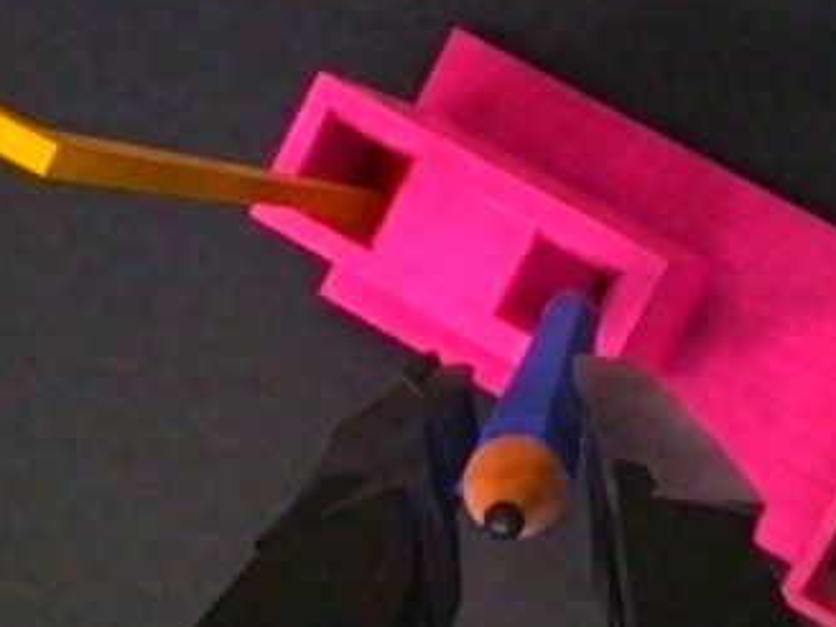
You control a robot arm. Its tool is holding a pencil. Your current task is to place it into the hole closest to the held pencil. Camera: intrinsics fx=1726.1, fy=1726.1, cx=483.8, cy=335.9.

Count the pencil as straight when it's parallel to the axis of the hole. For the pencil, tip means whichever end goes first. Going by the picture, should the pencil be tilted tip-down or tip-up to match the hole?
tip-down
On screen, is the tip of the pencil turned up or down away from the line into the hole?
up
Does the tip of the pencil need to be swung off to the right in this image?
Yes.
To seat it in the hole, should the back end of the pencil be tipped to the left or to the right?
left
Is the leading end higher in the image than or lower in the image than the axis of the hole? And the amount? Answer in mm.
4.0 mm lower
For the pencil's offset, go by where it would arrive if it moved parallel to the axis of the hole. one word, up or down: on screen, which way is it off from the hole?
down
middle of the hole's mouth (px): [557, 294]
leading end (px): [572, 314]
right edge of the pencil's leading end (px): [598, 314]
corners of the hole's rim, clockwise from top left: [538, 228], [623, 274], [576, 361], [492, 313]
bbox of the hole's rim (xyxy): [492, 228, 623, 361]
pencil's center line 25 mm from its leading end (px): [568, 326]
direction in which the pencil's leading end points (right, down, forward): [0.08, -0.10, 0.99]
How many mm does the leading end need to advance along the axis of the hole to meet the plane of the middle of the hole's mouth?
Hard to tell when looking along the axis: roughly 0 to 13 mm. A look from the side would help.
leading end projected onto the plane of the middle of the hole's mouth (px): [576, 314]
